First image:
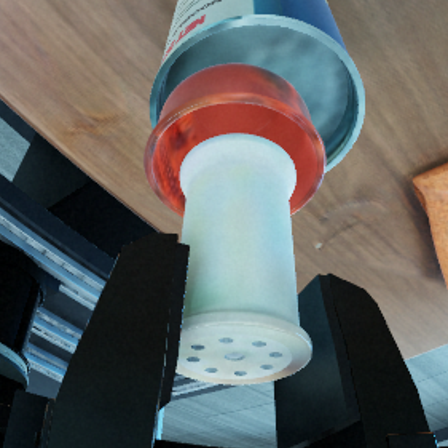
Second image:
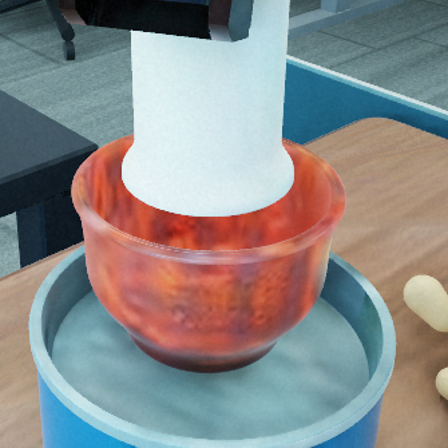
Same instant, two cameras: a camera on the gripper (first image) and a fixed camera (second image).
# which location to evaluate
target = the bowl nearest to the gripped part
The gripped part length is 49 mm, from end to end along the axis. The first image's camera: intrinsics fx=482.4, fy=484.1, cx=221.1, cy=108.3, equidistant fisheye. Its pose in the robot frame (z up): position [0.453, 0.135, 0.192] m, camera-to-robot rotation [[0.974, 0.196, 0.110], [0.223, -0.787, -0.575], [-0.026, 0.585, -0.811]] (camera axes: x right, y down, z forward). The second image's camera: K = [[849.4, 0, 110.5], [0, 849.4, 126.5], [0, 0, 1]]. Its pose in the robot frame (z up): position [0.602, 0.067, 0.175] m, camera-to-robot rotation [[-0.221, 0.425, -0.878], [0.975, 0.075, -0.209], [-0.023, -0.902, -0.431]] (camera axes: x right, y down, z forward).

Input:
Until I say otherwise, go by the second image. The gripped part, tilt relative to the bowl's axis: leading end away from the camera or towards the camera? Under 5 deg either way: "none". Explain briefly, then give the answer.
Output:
If it were straight, the gripped part would be seen about 61° from end-on
It's seen about 62° from end-on
Its back end leans 62 - 61 = 1° away from the camera, so its leading end points towards the camera
Final answer: none
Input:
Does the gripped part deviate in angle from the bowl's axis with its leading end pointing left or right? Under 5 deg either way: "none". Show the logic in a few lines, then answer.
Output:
Leading end at [206, 173]
20 mm back along its center line: [208, 64]
If it were straight, that would be at [210, 65]
The difference has a component of 2.0 px left
At about 6.21 px/mm, that's 2.0 / 6.21 = 0.3 mm
Its back end leans asin(0.3 / 20) = 1° that way, so its leading end points right
Final answer: none
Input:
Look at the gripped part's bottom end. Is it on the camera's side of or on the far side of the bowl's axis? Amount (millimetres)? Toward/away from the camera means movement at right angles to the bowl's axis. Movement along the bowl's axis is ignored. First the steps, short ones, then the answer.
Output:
The second image: leading end at [206, 173], bowl at [206, 180]
The first image: leading end at [237, 177], bowl at [234, 172]
Let g be the gap along the axis, d the offset away from the second image's camera, and s the offset to the right in the second image
s ≈ 0.0 mm
In the second image it looks 1.2 mm out along the axis: 0.87 g + 0.49 d = 1.2
In the first image it looks 0.8 mm across the axis (right is positive): -0.99 d + 0.13 s = 0.8
Solving: g = 1.8 mm, d = -0.8 mm
Final answer: 0.8 mm to the camera's side
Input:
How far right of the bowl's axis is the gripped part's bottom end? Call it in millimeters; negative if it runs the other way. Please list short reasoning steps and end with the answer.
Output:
Leading end at [206, 173], bowl at [206, 180]
Gap along the axis ≈ 1.8 mm
Pushed straight in, it lands at [206, 182]
Its miss has a component of 0.1 px left
Scale that way ≈ 5.8 px/mm
Offset = 0.1 / 5.8 = 0.0 mm
Final answer: 0.0
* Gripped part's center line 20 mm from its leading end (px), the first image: [236, 240]
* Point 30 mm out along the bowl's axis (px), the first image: [233, 268]
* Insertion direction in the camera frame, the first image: [0.03, -0.58, 0.81]
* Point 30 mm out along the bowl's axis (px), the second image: [211, 14]
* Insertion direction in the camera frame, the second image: [0.02, 0.90, 0.43]
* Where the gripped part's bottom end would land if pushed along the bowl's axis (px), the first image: [237, 172]
